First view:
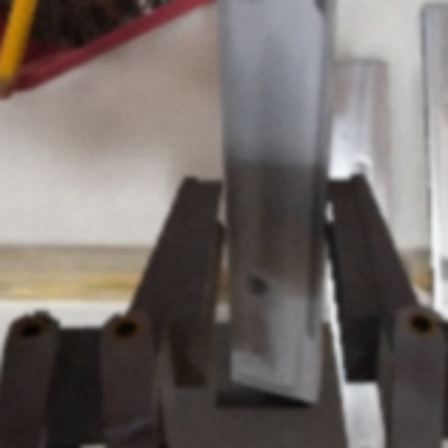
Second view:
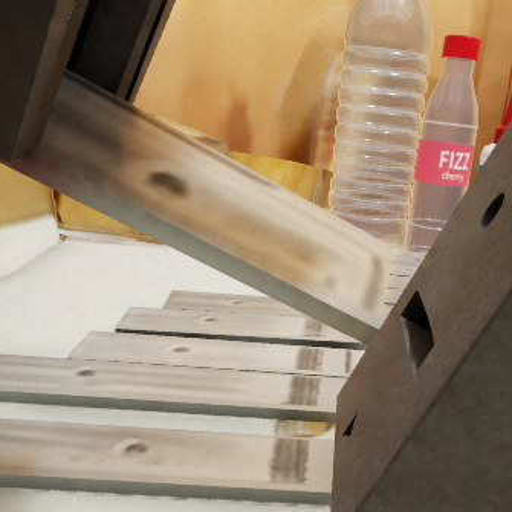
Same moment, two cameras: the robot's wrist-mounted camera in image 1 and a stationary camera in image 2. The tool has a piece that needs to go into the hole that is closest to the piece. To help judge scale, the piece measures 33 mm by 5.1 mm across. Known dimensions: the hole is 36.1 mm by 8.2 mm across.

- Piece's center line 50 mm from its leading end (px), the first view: (275, 279)
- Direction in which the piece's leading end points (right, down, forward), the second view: [0.87, 0.43, 0.23]
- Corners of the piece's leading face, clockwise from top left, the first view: (235, 369), (319, 392), (316, 404), (230, 380)

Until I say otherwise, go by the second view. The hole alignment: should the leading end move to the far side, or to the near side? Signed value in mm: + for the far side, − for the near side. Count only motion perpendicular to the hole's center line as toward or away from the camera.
-4
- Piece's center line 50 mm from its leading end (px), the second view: (165, 177)

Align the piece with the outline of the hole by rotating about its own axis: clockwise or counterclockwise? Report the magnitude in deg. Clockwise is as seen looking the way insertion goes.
Counterclockwise, 18°

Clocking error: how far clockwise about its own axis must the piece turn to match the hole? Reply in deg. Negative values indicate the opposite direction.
-18

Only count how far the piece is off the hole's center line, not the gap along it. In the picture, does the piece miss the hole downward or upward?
It misses upward in the picture.
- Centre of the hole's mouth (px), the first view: (262, 398)

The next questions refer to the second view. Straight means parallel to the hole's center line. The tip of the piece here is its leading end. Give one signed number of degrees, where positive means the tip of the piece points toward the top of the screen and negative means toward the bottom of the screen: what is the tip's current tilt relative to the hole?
2

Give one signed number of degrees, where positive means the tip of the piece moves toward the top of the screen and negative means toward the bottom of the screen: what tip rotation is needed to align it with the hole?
-2
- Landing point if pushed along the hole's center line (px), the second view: (419, 312)
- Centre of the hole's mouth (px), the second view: (415, 327)
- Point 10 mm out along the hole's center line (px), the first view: (263, 380)
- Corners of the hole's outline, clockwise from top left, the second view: (417, 287), (436, 342), (413, 376), (400, 315)
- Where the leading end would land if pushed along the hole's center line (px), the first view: (274, 404)
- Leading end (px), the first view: (275, 386)

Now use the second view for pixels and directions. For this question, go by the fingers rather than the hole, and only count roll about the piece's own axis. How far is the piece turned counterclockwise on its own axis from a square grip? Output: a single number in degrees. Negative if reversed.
-17

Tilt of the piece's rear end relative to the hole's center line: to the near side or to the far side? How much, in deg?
Near side, 1°
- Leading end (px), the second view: (382, 291)
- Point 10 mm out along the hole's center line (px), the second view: (376, 305)
